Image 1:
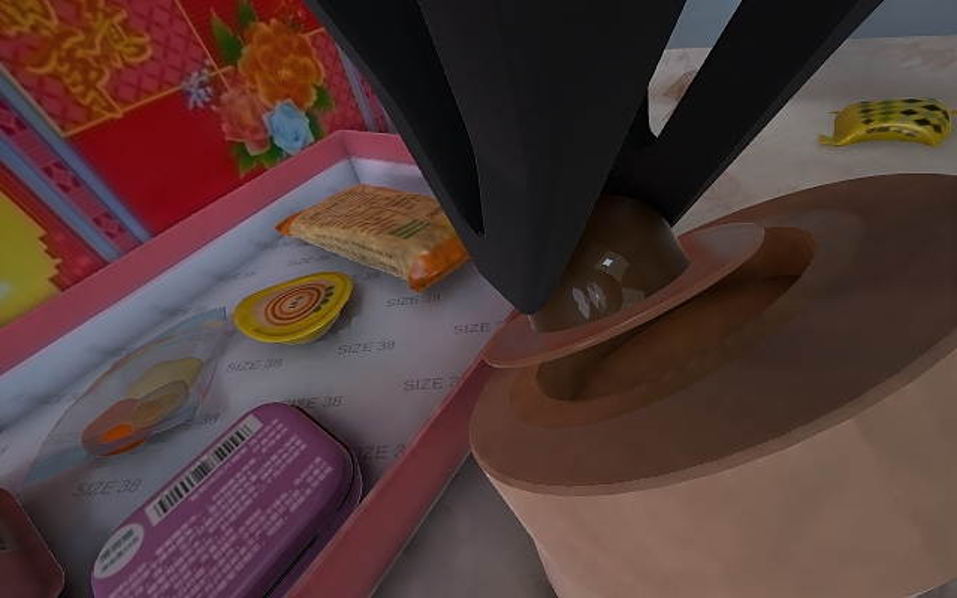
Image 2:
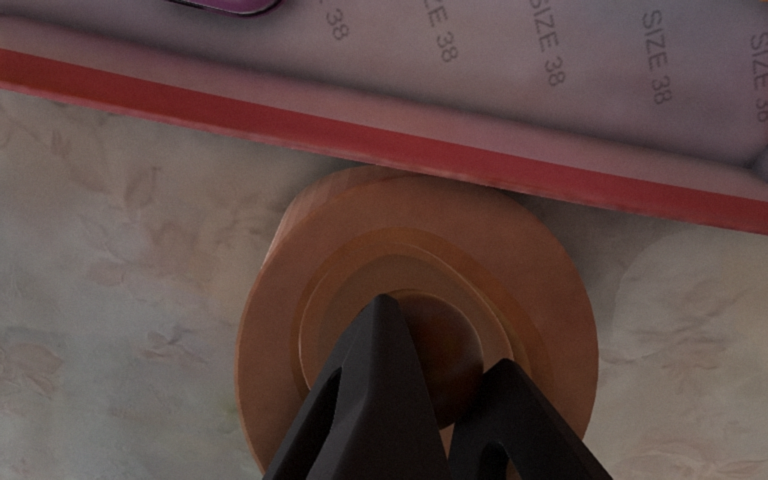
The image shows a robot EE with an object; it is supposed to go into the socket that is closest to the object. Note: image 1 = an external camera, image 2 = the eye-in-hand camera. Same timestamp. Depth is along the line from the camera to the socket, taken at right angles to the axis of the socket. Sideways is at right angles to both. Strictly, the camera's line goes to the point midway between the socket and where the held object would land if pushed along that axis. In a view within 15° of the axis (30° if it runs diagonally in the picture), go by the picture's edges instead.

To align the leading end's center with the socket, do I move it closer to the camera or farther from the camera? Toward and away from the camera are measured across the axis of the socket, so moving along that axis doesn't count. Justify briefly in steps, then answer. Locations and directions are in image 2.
Image 2: leading end at (414, 354), socket at (431, 361)
Image 1: leading end at (611, 294), socket at (656, 308)
Let g be the gap along the axis, d the offset away from image 2's camera, and s the offset downward in image 2
s ≈ 0.3 mm
In image 2 it looks -3.6 mm out along the axis: 0.34 g + 0.94 d = -3.6
In image 1 it looks 5.7 mm out along the axis: 0.93 g + 0.21 d - 0.29 s = 5.7
Solving: g = 7.7 mm, d = -6.6 mm
Answer: Farther
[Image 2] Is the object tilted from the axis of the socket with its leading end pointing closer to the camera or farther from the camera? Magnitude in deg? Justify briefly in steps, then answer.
If it were straight, the object would be seen about 18° from end-on
It's seen about 25° from end-on
Its rear end leans 25 - 18 = 7° farther from the camera, so its leading end points closer to the camera
Answer: Closer, 7°
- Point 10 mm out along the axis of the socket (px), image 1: (628, 262)
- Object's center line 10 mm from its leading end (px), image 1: (586, 242)
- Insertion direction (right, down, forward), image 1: [0.56, 0.82, 0.13]
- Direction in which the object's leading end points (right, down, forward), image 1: [0.46, 0.88, 0.11]
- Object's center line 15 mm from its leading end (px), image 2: (445, 372)
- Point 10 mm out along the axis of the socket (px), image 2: (446, 369)
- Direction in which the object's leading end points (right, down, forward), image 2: [-0.31, -0.01, 0.95]
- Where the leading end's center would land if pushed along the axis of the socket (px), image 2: (405, 349)
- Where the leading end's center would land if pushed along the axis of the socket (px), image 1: (633, 329)
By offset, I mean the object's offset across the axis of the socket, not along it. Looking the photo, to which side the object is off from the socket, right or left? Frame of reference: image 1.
Left
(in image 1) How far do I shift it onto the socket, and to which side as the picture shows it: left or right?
5.3 mm to the right
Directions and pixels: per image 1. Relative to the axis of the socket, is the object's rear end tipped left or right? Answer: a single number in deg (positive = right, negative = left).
6
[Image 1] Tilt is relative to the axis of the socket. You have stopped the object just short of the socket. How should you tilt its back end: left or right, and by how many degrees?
Left, 6°
